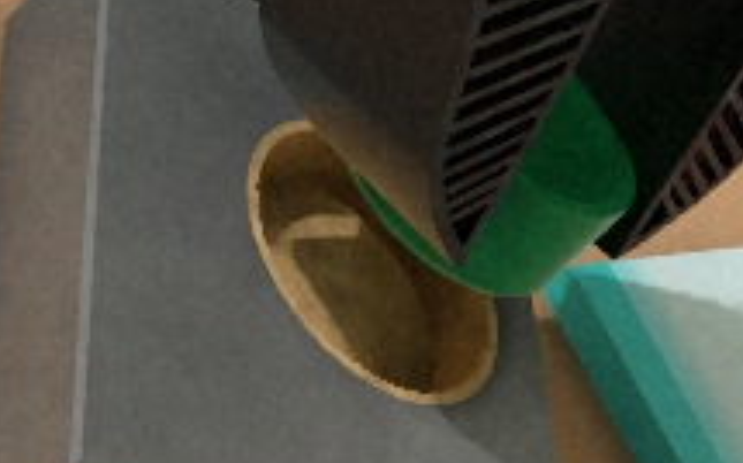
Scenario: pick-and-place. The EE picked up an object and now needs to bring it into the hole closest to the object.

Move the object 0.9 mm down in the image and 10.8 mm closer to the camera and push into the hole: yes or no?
No. Swing the object's rear end 6° down in the image and 3° closer to the camera, pivoting on its leading end. Then make that move, and slide it straight in.
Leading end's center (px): (441, 193)
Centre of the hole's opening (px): (376, 256)
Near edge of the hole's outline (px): (305, 314)
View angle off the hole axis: 56°
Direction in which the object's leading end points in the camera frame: [-0.60, 0.68, 0.42]
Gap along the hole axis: 4.7 mm
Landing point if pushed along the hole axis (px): (413, 216)
